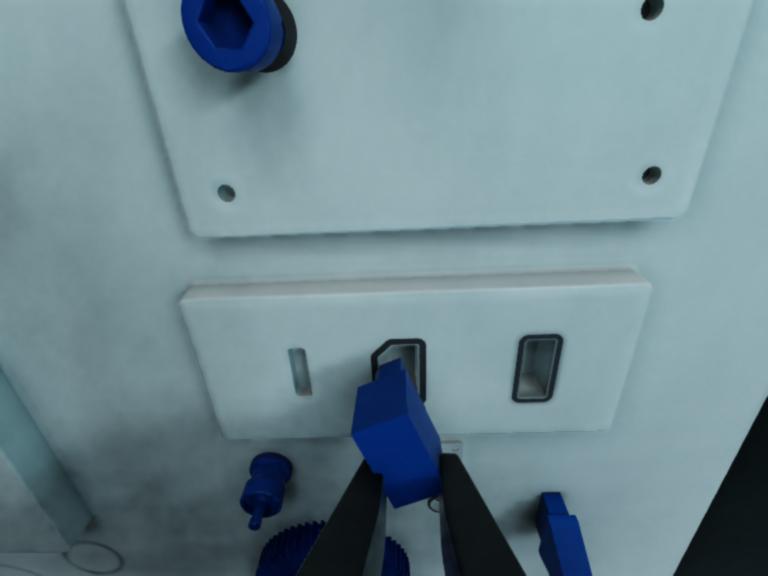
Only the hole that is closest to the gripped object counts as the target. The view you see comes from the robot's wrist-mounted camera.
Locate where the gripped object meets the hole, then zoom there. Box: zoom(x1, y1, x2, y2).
zoom(310, 290, 510, 490)
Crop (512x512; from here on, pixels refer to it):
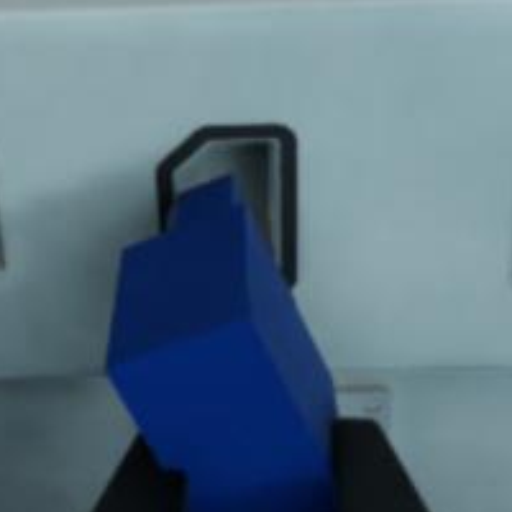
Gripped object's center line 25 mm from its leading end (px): (231, 433)

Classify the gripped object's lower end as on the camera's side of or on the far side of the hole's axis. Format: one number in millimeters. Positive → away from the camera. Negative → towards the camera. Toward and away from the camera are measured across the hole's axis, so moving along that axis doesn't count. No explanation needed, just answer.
0

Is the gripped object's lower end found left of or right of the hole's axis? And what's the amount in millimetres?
0 mm

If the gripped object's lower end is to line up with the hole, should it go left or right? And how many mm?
0 mm
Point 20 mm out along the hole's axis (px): (232, 362)
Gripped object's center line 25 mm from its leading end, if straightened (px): (235, 465)
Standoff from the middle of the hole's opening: 5 mm
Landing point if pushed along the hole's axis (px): (227, 217)
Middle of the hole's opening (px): (228, 215)
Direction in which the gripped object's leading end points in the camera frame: [0.02, -0.34, 0.94]

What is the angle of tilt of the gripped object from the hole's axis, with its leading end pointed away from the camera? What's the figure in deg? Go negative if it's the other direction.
8

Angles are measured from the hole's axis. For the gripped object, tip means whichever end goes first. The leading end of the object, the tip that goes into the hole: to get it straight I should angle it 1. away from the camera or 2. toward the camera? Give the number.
2
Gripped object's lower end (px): (228, 252)
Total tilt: 8 degrees
